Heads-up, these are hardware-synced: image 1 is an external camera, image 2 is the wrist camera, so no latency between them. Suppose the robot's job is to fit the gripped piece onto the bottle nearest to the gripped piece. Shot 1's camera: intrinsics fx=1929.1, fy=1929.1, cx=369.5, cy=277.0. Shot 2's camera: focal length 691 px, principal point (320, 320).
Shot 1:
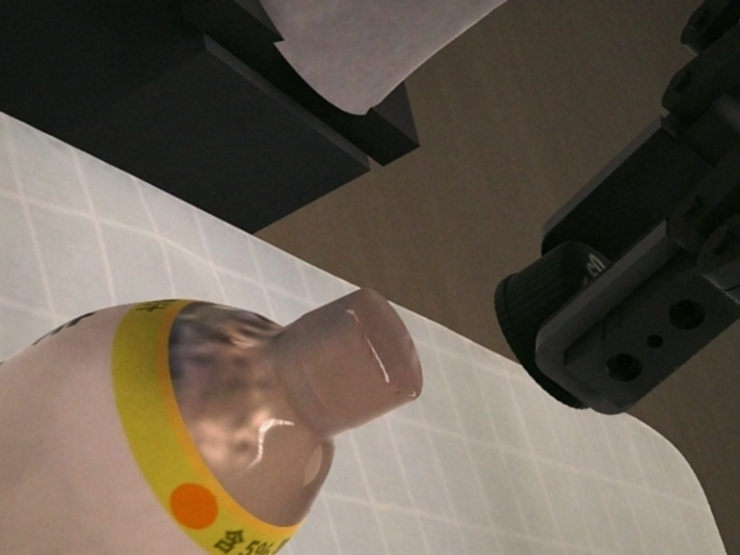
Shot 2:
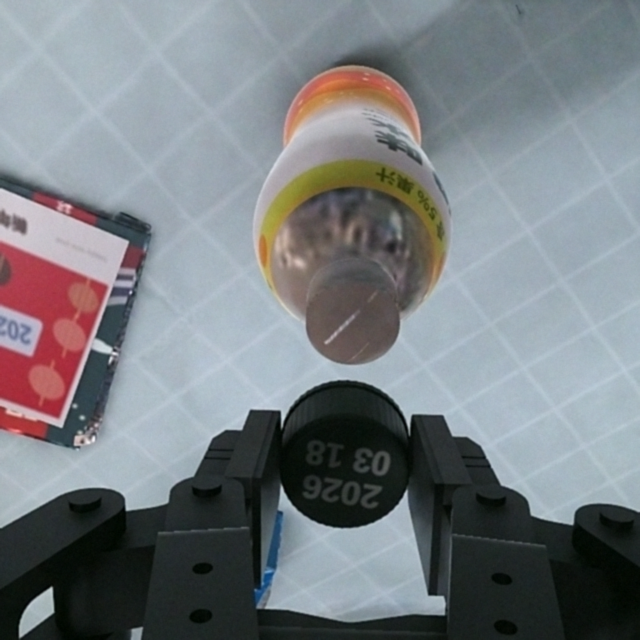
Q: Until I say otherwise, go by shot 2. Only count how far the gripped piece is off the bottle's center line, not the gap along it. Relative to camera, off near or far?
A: Far

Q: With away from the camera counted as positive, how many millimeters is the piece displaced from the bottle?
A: 14.9 mm

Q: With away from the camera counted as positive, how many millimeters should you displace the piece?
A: -14.9 mm

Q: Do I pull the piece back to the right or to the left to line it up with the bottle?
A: right

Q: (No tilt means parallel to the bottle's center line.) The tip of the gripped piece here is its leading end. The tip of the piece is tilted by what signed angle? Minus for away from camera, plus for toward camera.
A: -11°
